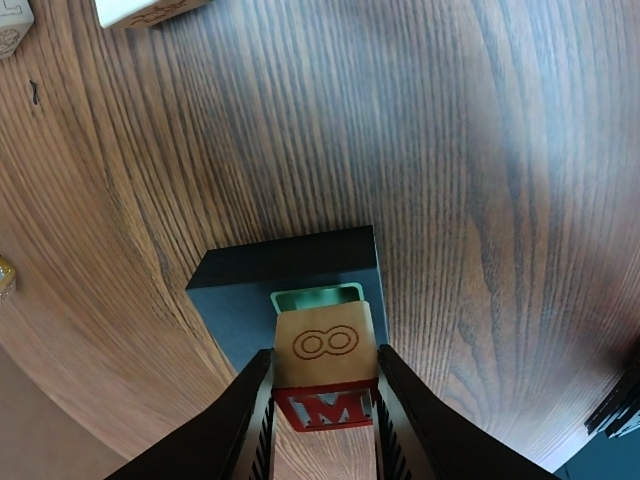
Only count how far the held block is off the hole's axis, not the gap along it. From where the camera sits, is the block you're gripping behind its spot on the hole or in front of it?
In front
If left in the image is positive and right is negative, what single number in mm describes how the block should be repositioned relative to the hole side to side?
+2.7 mm
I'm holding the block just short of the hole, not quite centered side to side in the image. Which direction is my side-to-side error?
Rightward.
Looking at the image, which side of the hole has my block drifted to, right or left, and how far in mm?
Right, 2.7 mm
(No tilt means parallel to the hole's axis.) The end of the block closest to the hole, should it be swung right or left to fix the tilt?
It should be swung right.
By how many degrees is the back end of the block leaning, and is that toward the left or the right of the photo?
5°, toward the right.
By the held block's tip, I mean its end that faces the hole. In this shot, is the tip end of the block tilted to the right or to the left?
It's tilted to the left.
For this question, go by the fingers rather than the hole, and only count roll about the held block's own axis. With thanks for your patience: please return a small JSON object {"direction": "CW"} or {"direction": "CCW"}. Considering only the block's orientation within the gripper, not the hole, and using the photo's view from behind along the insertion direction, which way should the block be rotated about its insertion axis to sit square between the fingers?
{"direction": "CW"}
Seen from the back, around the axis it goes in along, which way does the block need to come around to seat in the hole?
Counterclockwise
